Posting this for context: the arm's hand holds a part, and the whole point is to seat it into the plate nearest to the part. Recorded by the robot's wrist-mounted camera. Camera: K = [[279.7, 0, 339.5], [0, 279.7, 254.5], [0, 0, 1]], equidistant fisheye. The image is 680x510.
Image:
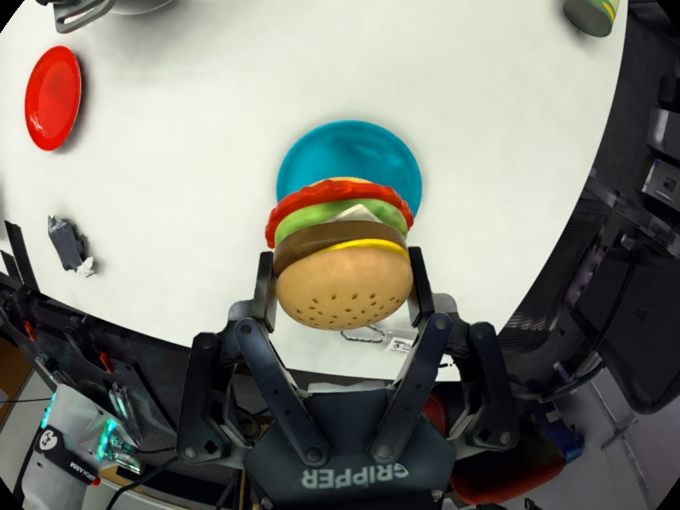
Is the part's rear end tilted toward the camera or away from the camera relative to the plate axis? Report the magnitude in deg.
31 degrees away

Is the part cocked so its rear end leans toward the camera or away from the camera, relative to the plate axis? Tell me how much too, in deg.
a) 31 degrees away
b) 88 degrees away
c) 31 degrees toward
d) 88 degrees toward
a
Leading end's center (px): (337, 213)
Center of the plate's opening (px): (349, 194)
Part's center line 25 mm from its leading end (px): (342, 250)
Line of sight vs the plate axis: 19 degrees
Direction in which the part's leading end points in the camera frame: [-0.12, -0.87, 0.48]
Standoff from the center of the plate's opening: 29.7 mm
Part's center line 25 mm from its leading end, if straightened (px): (339, 232)
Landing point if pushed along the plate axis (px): (335, 196)
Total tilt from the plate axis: 31 degrees
